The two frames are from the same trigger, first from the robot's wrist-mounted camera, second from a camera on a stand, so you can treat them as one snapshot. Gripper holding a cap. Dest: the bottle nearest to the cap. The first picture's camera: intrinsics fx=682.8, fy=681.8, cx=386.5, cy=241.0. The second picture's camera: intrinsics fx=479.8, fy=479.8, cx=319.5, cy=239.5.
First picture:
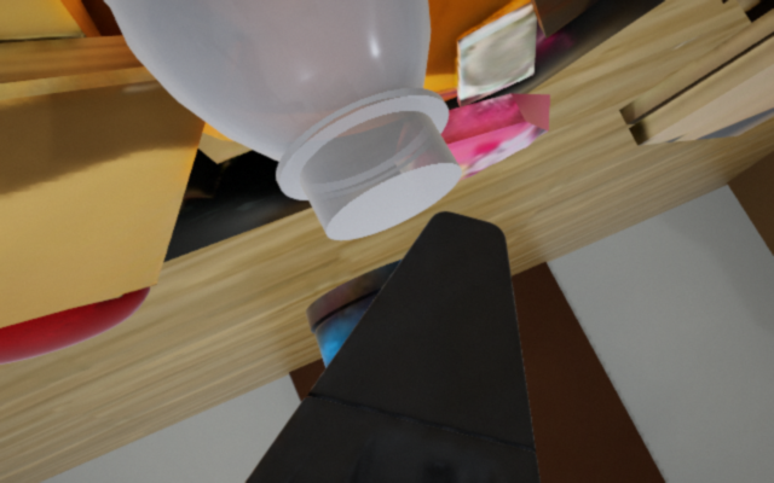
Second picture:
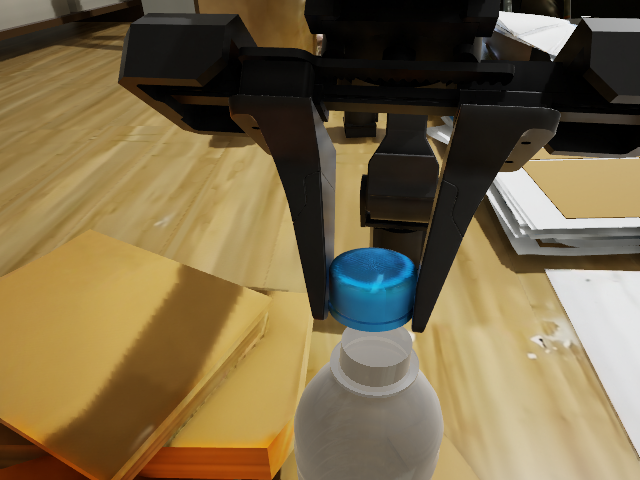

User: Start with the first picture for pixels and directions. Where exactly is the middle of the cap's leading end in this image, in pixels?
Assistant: [394, 284]

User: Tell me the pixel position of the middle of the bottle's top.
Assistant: [394, 204]

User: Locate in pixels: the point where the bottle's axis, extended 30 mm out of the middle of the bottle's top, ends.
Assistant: [472, 362]

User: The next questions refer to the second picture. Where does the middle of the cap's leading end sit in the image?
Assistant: [371, 304]

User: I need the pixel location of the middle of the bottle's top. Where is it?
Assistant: [376, 340]

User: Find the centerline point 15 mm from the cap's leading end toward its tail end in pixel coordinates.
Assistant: [372, 269]

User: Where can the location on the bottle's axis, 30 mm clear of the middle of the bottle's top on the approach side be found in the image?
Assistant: [379, 275]

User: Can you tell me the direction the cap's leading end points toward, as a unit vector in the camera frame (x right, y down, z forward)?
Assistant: [0.02, 0.89, 0.46]

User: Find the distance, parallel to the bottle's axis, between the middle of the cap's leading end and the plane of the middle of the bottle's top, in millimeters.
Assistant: 12.5 mm

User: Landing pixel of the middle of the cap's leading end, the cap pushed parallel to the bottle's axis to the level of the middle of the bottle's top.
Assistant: [370, 329]

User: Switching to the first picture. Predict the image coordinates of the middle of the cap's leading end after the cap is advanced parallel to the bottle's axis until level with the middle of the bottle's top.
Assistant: [364, 221]

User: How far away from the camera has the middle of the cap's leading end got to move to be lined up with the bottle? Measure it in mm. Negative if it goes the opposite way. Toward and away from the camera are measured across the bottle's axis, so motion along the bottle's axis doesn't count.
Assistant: -1.3

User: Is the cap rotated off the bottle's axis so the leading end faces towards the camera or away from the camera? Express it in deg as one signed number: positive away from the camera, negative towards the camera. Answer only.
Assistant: 1

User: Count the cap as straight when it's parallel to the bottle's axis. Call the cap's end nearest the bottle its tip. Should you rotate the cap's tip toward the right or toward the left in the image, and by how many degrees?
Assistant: Toward the left, 5°

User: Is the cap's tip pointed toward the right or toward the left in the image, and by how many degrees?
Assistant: Toward the right, 5°
